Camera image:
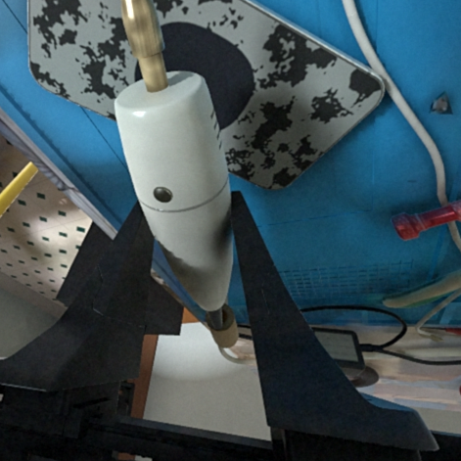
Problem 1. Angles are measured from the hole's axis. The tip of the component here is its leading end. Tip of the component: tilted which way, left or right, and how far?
2° to the left
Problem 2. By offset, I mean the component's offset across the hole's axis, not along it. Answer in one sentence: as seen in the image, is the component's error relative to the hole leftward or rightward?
Its error is leftward.
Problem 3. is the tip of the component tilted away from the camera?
no
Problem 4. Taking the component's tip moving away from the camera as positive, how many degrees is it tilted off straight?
-2°
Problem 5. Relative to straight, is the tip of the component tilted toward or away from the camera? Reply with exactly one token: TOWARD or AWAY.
TOWARD
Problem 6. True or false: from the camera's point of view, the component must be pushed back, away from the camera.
True
